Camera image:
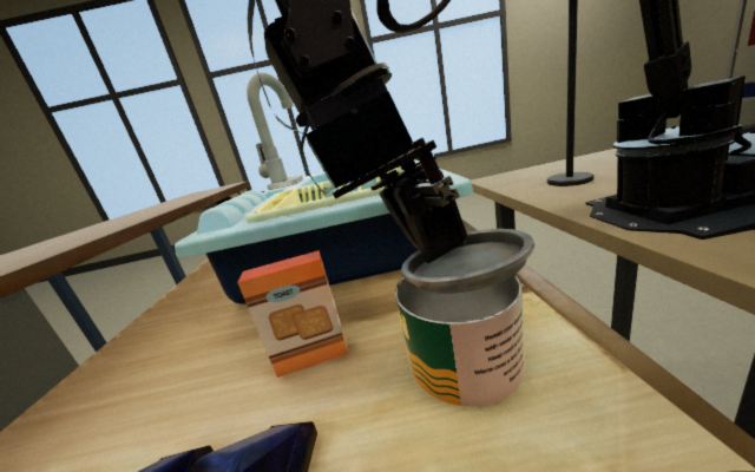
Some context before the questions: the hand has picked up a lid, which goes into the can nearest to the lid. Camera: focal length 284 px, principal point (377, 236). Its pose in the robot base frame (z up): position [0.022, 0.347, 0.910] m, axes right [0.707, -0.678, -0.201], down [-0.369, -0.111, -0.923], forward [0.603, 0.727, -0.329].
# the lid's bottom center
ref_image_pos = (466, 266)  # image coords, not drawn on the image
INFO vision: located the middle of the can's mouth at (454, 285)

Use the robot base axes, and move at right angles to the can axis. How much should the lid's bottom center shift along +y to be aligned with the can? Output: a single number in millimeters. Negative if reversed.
4
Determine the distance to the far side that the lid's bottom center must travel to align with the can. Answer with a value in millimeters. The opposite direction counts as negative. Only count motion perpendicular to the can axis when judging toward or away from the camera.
-4
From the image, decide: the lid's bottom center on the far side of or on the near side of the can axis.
far side
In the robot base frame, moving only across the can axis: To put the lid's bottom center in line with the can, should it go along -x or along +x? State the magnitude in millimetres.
7 mm -x
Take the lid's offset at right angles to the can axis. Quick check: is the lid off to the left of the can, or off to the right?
It's off to the right.
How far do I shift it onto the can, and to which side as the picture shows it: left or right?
7 mm to the left
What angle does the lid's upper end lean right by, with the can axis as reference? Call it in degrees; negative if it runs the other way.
-8
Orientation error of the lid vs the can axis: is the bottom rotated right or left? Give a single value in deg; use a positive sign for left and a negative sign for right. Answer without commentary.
-8
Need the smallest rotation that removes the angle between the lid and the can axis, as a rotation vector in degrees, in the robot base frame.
[10, 0, 0]
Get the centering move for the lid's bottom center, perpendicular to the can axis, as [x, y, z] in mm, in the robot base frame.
[-7.5, 3.6, 0.0]
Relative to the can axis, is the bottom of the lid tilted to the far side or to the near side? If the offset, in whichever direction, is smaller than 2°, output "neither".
near side
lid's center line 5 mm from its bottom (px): (463, 258)
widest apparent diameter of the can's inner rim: 121 px
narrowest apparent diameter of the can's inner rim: 62 px
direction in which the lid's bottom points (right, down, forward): [0.32, 0.93, 0.19]
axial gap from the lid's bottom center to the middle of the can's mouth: 8 mm
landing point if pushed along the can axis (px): (467, 280)
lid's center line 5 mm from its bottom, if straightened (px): (465, 258)
